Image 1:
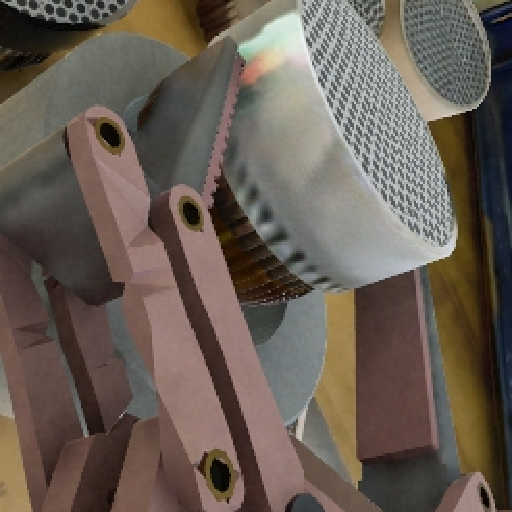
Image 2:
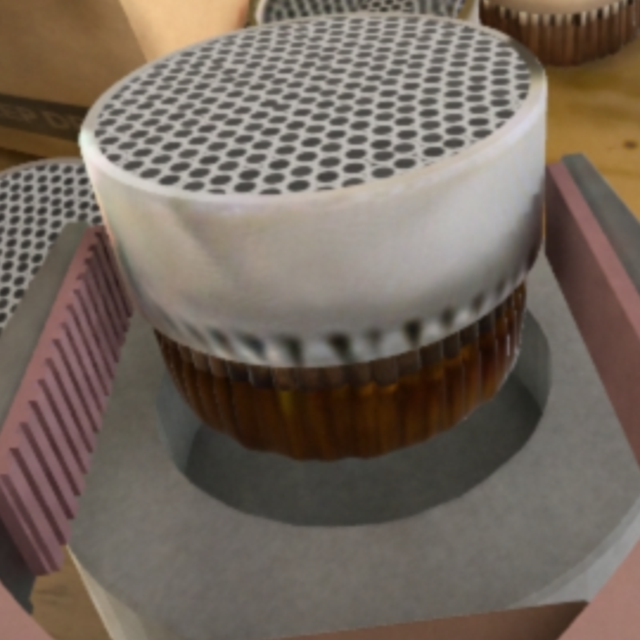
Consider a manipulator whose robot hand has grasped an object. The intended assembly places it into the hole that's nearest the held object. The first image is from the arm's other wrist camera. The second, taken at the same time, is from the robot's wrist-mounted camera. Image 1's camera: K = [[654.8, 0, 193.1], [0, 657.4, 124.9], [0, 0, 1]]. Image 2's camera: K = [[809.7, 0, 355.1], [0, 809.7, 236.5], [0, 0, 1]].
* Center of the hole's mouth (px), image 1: (210, 211)
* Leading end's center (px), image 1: (219, 188)
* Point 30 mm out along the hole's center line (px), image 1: (291, 170)
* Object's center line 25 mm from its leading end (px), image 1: (285, 156)
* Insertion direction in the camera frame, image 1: [-0.75, 0.45, 0.49]
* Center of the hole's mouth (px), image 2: (351, 363)
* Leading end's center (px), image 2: (345, 330)
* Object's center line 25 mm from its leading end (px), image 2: (331, 233)
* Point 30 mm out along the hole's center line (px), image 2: (332, 243)
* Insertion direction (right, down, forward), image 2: [0.12, 0.84, 0.53]
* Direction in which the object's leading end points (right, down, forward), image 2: [0.11, 0.83, 0.54]
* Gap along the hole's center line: 2 mm
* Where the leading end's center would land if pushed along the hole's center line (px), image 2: (347, 338)
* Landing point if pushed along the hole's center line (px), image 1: (213, 191)

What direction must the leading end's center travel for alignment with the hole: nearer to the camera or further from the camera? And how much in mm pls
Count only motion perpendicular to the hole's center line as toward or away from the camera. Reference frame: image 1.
7 mm nearer

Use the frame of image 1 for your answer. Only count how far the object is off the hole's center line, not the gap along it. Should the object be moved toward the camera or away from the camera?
toward the camera

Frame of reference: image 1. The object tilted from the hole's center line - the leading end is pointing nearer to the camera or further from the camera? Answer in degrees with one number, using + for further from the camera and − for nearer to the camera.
+0.4

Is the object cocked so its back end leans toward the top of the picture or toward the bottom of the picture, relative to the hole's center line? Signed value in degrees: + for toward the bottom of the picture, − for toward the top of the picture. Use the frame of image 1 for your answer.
+1.2
